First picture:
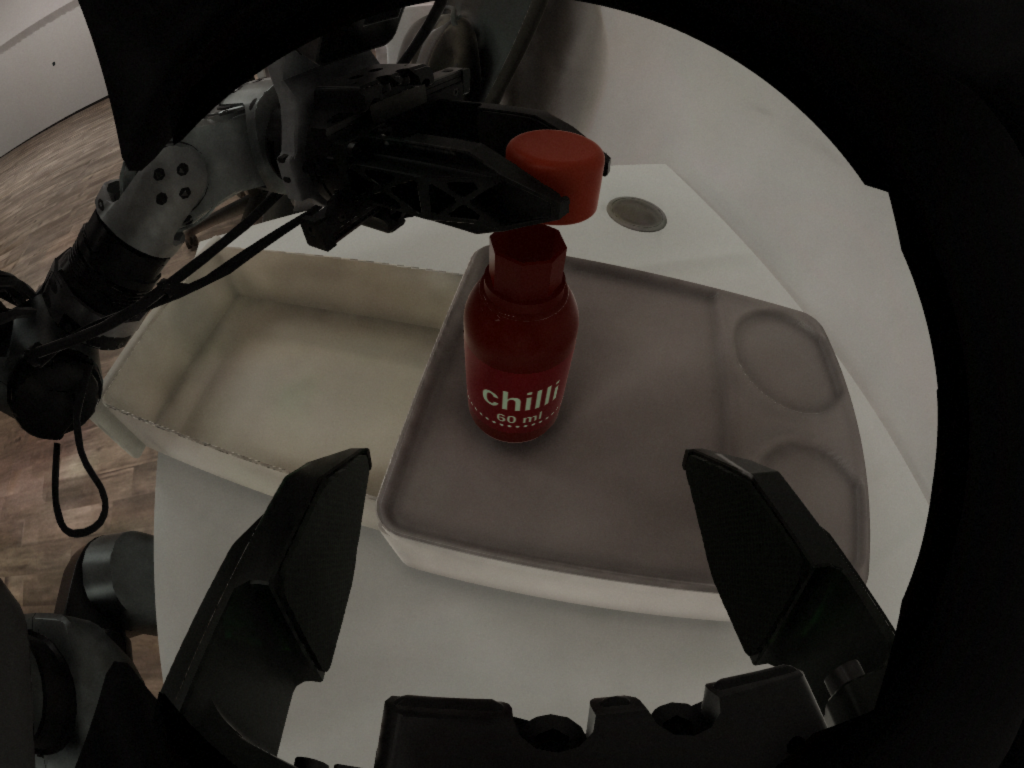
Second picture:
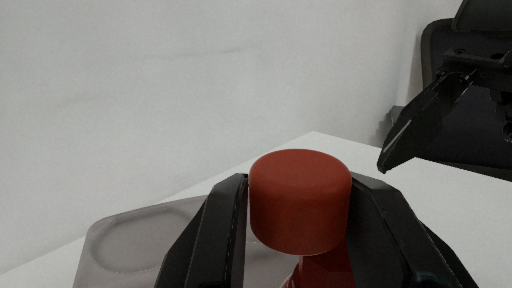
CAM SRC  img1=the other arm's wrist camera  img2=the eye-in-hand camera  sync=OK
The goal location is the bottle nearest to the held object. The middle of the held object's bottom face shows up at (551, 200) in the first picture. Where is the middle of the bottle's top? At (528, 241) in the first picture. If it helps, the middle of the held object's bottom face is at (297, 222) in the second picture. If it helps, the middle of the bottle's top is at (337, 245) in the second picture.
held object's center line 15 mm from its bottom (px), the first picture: (555, 160)
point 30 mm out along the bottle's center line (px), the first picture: (535, 159)
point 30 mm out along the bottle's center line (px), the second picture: (346, 163)
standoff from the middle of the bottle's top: 8.9 mm
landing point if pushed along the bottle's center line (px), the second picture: (296, 244)
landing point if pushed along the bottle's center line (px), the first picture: (548, 222)
